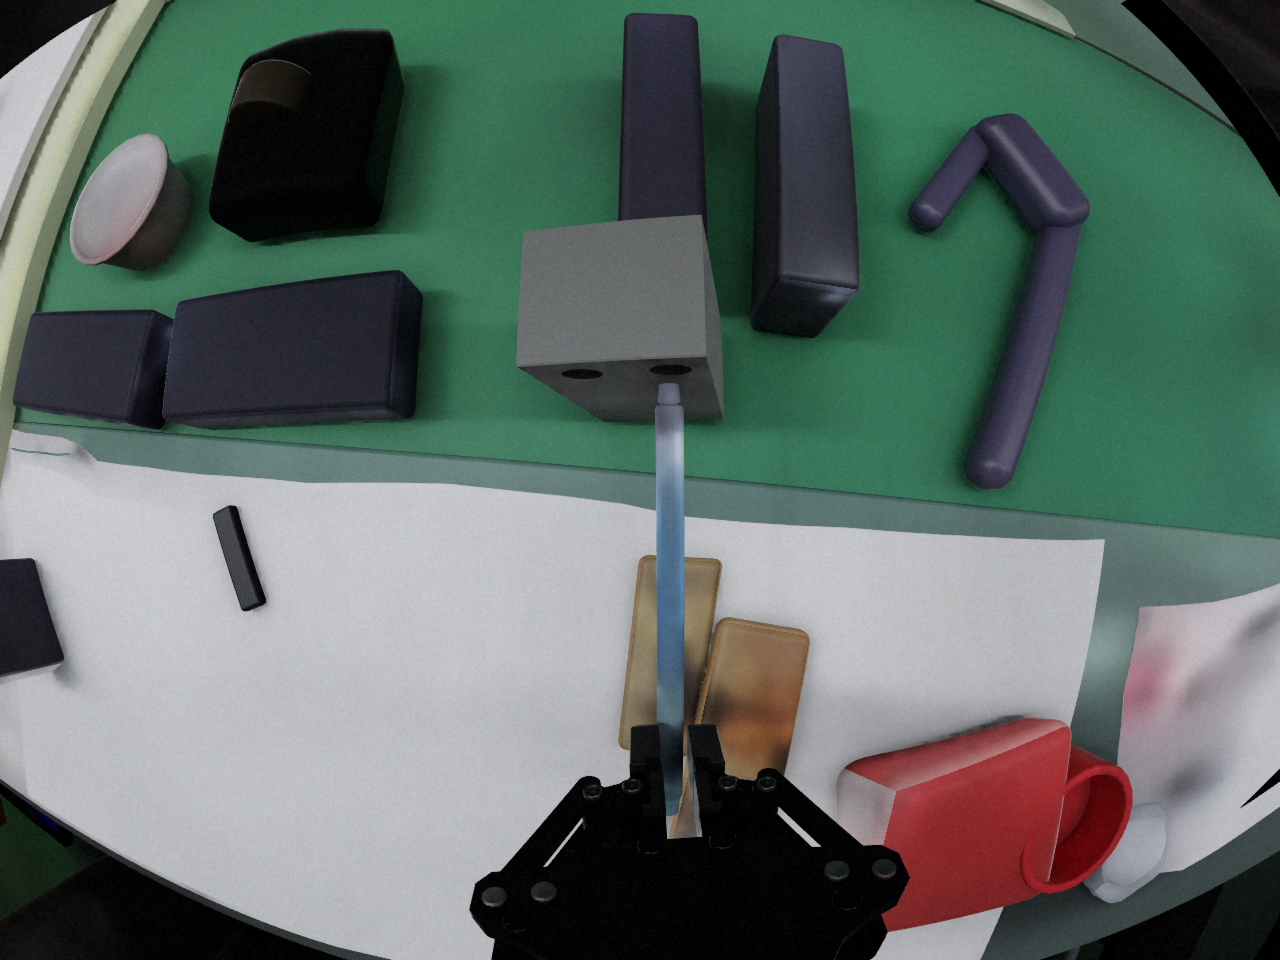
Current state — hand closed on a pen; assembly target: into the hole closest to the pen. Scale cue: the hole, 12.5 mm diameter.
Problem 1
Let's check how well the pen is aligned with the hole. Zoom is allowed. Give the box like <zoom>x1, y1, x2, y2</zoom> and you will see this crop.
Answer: <zoom>600, 330, 770, 500</zoom>
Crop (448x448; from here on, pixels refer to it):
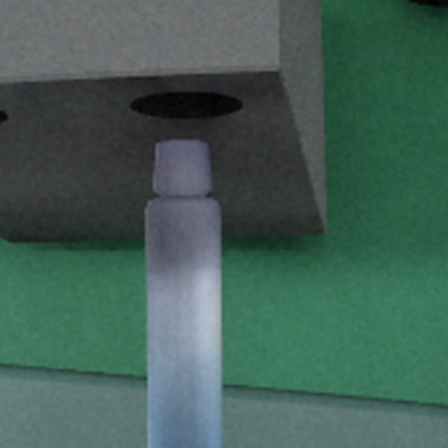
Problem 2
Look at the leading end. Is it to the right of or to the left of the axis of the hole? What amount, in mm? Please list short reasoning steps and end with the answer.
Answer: Leading end at (182, 144), hole at (186, 105)
Gap along the axis ≈ 4.3 mm
Pushed straight in, it lands at (182, 105)
Its miss has a component of 4.3 px to the left
Scale that way ≈ 9.17 px/mm
Offset = 4.3 / 9.17 = 0.5 mm
Final answer: left, 0.5 mm
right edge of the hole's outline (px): (243, 105)
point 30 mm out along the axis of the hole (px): (188, 380)
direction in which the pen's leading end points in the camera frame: [-0.01, -1.00, 0.00]
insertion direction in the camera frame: [0.00, -1.00, 0.06]
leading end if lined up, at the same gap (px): (186, 144)
